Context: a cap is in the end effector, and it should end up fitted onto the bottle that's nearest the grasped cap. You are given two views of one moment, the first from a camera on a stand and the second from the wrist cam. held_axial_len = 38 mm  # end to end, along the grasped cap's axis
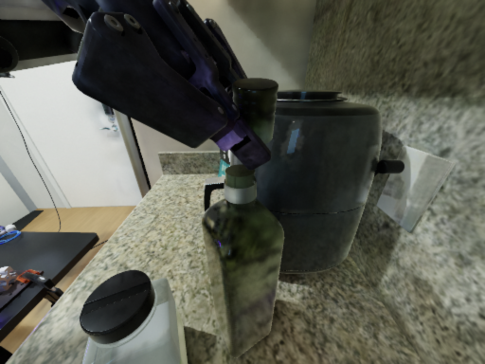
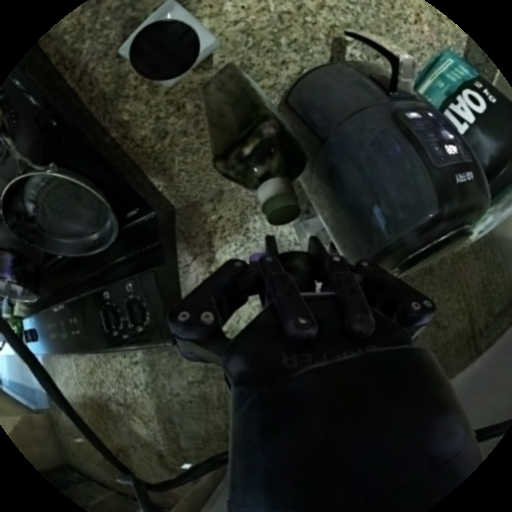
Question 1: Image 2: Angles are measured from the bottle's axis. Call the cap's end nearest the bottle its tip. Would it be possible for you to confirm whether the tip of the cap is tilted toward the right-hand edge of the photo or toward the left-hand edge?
It is tilted toward the right-hand edge.

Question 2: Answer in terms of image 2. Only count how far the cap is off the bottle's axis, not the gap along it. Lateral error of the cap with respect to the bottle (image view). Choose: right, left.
Left

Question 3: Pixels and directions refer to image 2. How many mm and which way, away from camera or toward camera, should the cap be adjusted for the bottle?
10.8 mm toward the camera.
